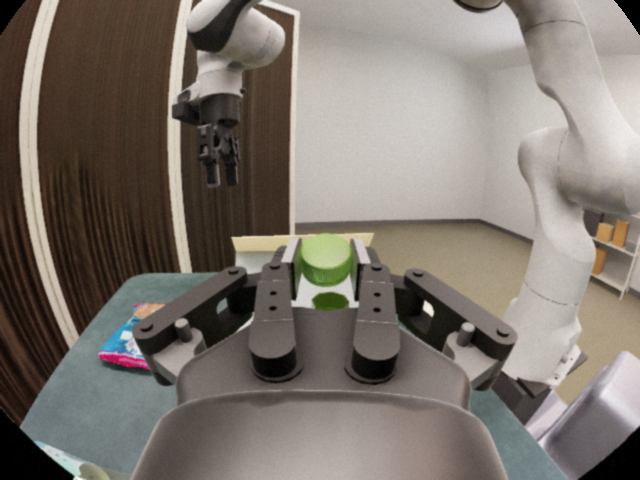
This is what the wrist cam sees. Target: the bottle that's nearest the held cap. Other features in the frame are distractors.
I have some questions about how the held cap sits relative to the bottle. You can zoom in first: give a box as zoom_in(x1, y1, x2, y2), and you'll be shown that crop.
zoom_in(260, 220, 380, 340)
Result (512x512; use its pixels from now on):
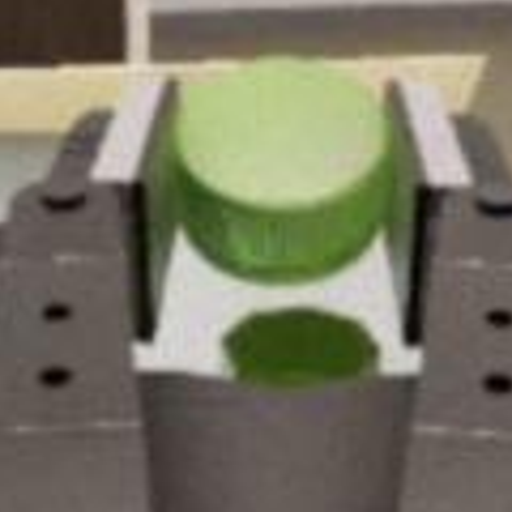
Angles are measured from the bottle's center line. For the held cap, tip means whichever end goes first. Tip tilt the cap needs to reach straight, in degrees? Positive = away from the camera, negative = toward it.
-25°
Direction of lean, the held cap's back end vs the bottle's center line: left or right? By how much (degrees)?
Left, 1°
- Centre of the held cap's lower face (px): (280,203)
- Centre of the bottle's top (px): (300,344)
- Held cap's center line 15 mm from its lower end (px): (281,130)
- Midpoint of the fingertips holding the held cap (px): (281,159)
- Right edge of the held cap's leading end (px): (385,205)
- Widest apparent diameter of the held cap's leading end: 208 px
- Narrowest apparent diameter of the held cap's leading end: 157 px
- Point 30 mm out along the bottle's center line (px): (309,164)
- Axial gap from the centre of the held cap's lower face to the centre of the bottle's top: 23.8 mm
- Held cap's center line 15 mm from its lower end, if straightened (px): (284,105)
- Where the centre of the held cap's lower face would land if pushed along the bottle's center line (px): (275,343)
